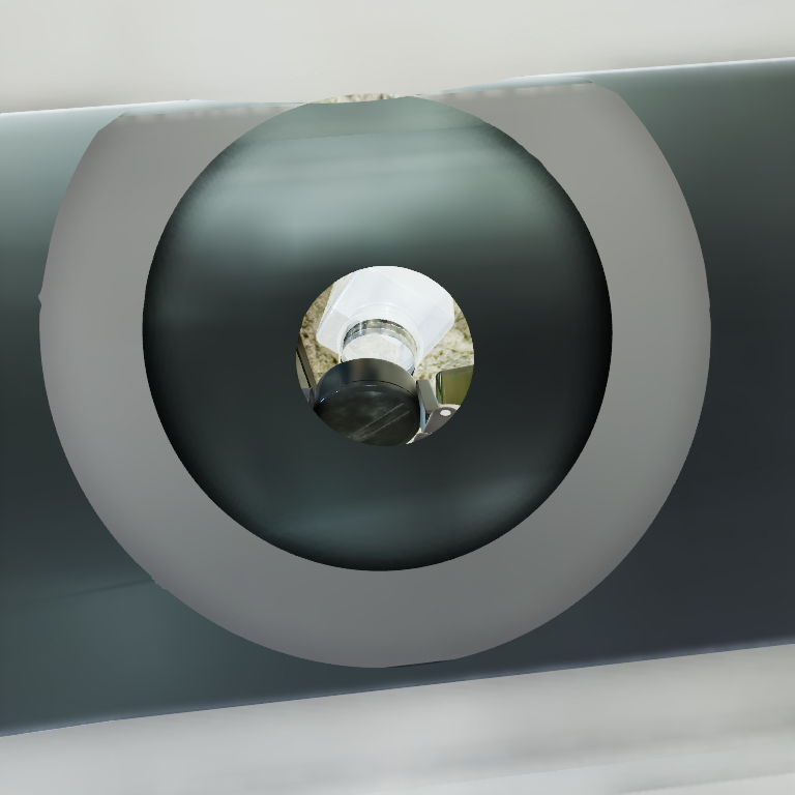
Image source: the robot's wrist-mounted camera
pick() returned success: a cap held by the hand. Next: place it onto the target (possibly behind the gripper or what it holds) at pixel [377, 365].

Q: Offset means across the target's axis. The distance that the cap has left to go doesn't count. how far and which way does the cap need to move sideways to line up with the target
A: 3 mm right
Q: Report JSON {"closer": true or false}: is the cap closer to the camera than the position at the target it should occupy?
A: {"closer": true}
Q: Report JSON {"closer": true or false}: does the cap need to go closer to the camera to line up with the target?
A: {"closer": false}
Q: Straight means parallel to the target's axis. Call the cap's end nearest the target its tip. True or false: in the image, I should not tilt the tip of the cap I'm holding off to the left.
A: True
